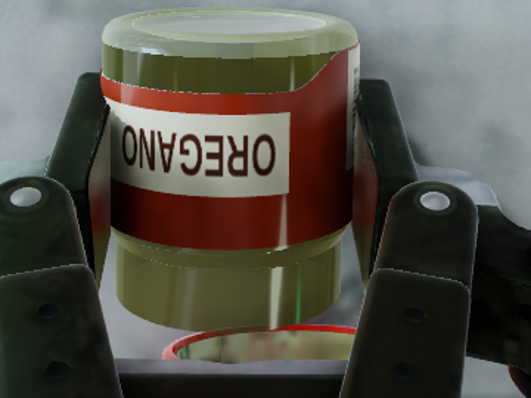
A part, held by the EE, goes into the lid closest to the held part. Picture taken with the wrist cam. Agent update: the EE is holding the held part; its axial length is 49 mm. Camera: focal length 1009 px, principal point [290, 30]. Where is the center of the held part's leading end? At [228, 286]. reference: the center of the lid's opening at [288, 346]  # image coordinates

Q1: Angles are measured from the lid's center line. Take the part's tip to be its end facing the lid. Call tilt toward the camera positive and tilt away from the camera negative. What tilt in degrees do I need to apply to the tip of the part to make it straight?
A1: +14°

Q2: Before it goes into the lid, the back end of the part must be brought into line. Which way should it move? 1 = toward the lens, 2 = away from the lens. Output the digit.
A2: 2

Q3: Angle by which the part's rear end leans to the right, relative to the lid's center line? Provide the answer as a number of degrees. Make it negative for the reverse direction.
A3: 1

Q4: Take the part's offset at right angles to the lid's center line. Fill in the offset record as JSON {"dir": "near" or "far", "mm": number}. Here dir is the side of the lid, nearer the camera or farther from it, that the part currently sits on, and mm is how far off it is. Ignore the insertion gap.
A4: {"dir": "far", "mm": 4.8}

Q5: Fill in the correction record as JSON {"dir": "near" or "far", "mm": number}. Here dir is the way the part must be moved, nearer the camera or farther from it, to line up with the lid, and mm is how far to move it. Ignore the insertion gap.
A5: {"dir": "near", "mm": 4.8}

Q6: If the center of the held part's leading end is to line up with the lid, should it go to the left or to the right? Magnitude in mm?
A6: right, 10.5 mm

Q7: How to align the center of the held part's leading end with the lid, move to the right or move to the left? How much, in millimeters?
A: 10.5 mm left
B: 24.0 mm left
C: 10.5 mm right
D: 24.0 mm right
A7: C

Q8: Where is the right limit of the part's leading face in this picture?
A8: [340, 285]

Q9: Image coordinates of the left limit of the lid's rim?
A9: [171, 348]

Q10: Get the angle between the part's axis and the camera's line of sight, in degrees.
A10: 68°

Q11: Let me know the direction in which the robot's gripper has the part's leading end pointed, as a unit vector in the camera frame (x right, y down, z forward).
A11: [-0.01, 0.99, 0.14]

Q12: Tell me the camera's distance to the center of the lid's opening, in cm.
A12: 18.5 cm

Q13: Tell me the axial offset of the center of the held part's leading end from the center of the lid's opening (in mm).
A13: 9.9 mm

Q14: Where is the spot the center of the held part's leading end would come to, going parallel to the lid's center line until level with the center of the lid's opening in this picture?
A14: [229, 342]

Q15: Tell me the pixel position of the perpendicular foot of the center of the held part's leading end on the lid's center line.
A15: [287, 289]

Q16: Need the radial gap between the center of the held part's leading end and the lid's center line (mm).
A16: 11.5 mm

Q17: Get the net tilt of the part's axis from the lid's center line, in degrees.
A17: 14°
